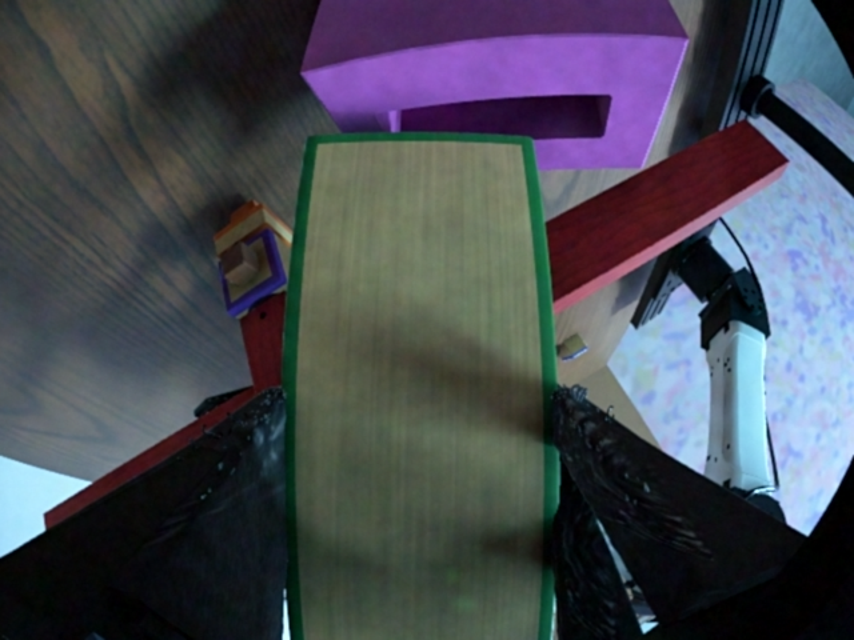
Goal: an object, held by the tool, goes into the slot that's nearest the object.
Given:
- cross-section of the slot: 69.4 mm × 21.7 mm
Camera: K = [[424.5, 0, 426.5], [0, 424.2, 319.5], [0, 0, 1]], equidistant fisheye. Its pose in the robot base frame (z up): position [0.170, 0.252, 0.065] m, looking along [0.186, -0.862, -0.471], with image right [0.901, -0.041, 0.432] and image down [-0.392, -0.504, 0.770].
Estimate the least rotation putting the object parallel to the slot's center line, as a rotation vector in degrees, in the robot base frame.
[1, -1, 0]

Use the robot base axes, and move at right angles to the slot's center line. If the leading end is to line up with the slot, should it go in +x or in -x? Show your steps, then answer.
Move right ≈ 22.6 mm, along [0.88, 0.03, 0.47]
Move away from the camera ≈ 1.6 mm, along [0.17, -0.95, -0.26]
x: 22.6 × 0.88 + 1.6 × 0.17 = 20.2 mm
Answer: +x

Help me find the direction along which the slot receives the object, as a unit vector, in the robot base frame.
[0.44, 0.31, -0.84]

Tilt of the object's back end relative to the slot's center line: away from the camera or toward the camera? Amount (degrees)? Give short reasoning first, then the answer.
If it were straight, the object would be seen about 54° from end-on
It's seen about 54° from end-on
Its back end leans 54 - 54 = 0°
Answer: 0 degrees

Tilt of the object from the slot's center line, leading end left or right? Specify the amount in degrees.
left, 1 degree

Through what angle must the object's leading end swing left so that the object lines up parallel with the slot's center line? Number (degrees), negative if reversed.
-1

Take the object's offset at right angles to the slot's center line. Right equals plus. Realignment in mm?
22.6 mm

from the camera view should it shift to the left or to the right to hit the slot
to the right

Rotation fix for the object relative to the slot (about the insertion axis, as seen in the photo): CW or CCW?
CCW
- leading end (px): (419, 146)
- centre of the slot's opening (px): (495, 121)
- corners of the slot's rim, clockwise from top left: (374, 114), (613, 94), (603, 138), (395, 153)
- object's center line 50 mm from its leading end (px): (419, 314)
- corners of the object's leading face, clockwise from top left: (305, 133), (533, 134), (521, 164), (316, 164)
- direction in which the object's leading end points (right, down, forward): [-0.01, -0.97, 0.22]
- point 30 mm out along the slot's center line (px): (501, 207)
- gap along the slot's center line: 10.3 mm
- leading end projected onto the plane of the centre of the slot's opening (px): (420, 119)
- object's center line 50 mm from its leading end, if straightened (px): (414, 315)
